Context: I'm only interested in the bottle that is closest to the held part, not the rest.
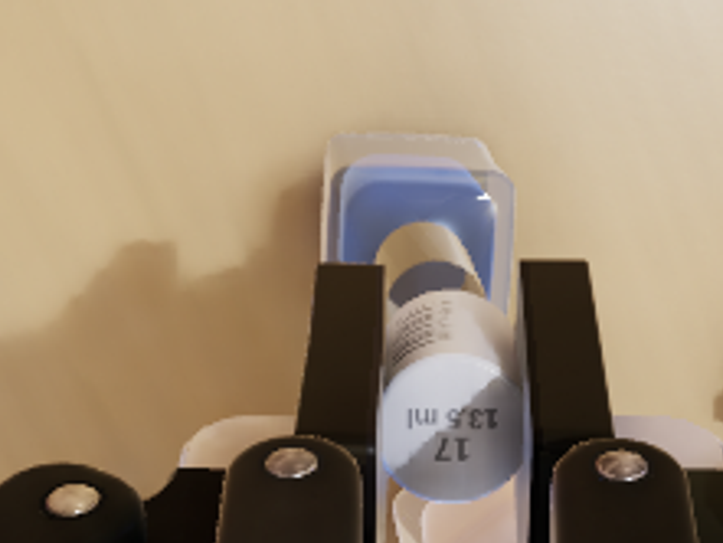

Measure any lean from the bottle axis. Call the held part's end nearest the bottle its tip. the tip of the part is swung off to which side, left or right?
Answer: right
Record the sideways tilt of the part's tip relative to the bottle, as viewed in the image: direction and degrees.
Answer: Right, 4°
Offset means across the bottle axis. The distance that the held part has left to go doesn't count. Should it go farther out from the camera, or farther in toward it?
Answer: Farther in toward the camera, 3.2 mm.
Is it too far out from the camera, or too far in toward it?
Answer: Too far out from the camera, 3.2 mm.
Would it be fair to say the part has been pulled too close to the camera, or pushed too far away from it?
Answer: pushed
